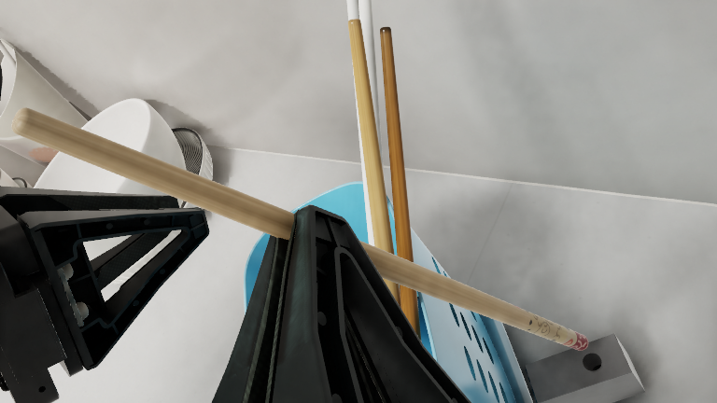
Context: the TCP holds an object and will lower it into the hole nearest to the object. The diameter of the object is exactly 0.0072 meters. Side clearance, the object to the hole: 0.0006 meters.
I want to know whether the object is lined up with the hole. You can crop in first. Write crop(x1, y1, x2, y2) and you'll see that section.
crop(550, 300, 650, 400)
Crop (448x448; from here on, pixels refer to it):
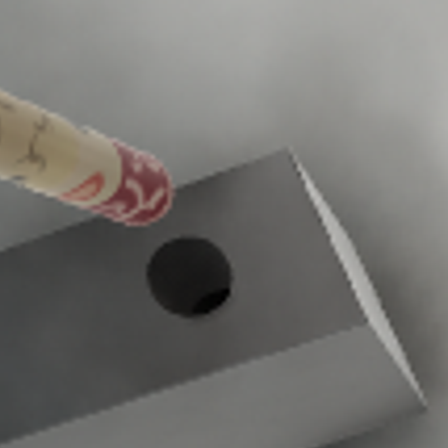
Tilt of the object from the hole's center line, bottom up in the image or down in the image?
up
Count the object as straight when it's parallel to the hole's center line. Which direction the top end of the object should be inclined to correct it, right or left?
It should be inclined to the right.
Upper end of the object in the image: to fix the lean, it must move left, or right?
right
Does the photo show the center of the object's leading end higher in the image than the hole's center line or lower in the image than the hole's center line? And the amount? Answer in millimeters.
higher, 5 mm
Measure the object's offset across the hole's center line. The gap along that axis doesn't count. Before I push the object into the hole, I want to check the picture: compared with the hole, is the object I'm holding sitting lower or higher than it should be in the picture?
higher
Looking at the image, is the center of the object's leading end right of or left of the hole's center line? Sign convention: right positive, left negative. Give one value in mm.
0
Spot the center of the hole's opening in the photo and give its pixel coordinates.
(189, 276)
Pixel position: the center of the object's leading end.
(140, 190)
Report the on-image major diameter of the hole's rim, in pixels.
86 px
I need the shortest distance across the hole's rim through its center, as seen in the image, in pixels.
80 px
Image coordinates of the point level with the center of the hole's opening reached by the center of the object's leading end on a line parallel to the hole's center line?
(175, 235)
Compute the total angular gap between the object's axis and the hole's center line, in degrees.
13.4°
